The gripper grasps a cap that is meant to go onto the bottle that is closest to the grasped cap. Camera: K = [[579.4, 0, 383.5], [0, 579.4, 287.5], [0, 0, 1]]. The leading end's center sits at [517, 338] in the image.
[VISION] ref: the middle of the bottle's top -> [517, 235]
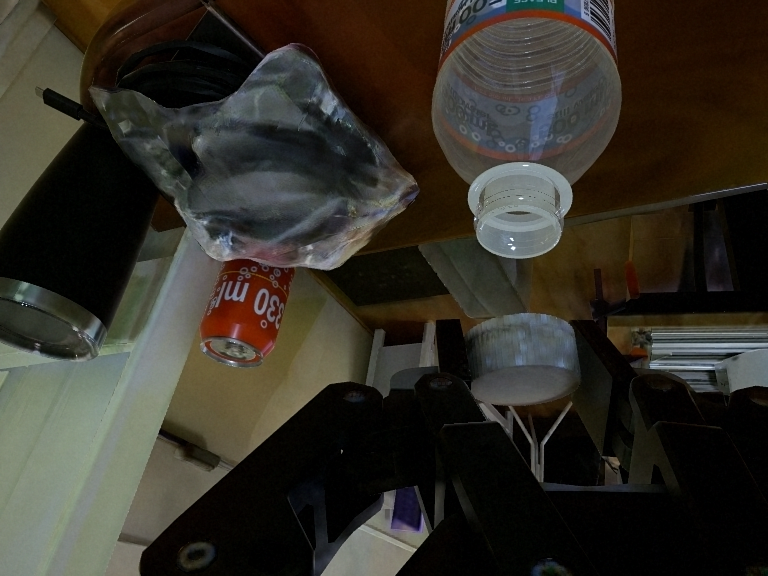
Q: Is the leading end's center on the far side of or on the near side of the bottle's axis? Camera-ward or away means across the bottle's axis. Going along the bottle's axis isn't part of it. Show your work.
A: Leading end at [517, 338], bottle at [517, 235]
Gap along the axis ≈ 33.0 mm
Pushed straight on, it lands at [520, 242]
Its miss has a component of 7.7 px to the far side
Scale that way ≈ 1.98 px/mm
Offset = 7.7 / 1.98 = 3.9 mm
So: Far side
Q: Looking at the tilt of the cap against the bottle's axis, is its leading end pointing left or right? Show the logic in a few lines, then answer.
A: Leading end at [517, 338]
10 mm back along its center line: [521, 371]
If it were straight, that would be at [516, 371]
The difference has a component of 5.7 px right
At about 3.81 px/mm, that's 5.7 / 3.81 = 1.5 mm
Its tail end leans asin(1.5 / 10) = 9° that way, so its leading end points left
So: Left
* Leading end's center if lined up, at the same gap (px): [513, 331]
